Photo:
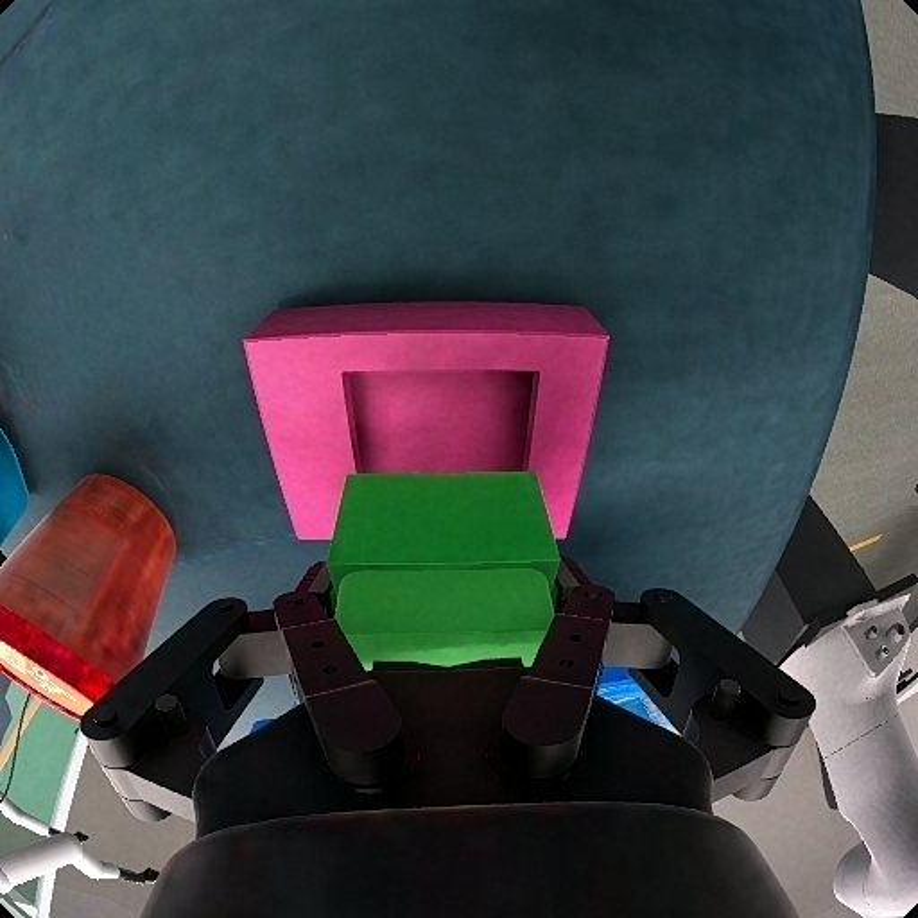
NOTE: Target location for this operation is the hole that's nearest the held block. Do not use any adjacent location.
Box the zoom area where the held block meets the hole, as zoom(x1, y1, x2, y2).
zoom(280, 210, 800, 730)
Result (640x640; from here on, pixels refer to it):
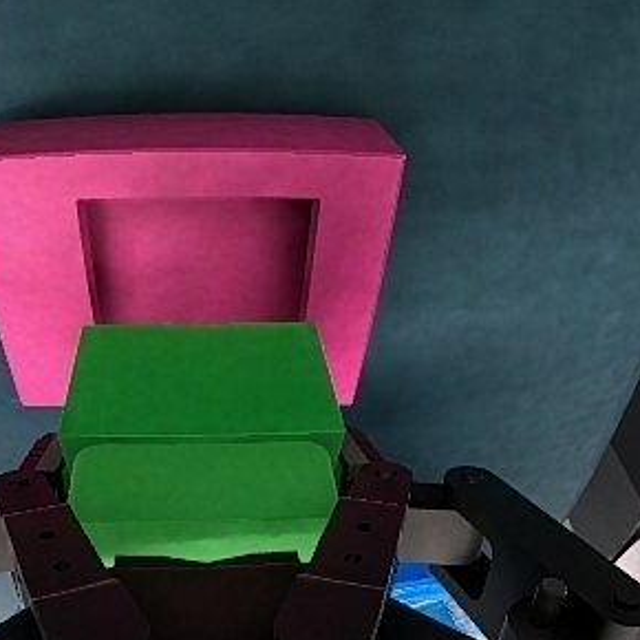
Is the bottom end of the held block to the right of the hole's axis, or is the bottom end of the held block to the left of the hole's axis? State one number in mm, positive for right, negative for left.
+1
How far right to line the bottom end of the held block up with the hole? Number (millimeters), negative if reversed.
-1
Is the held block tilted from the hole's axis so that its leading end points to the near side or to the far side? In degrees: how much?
0°
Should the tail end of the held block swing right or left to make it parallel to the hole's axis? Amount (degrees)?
left, 1°
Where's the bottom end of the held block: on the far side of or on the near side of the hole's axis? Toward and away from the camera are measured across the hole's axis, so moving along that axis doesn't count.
far side
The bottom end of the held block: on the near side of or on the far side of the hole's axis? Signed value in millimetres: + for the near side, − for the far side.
-22
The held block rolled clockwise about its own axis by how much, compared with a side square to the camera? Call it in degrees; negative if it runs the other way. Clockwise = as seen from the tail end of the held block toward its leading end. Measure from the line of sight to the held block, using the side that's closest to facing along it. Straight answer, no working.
0
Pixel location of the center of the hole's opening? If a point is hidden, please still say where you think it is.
(198, 297)
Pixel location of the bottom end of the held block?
(200, 404)
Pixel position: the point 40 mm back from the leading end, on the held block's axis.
(203, 521)
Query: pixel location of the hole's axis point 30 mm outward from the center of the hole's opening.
(198, 364)
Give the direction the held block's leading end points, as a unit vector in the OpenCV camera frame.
[-0.04, -0.61, 0.79]
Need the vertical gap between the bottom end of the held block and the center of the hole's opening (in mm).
24 mm
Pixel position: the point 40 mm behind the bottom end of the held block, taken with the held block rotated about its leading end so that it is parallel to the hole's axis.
(200, 520)
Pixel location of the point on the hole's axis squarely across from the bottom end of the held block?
(198, 349)
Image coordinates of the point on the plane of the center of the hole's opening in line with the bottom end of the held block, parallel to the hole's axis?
(200, 350)
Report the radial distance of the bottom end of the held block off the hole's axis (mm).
22 mm
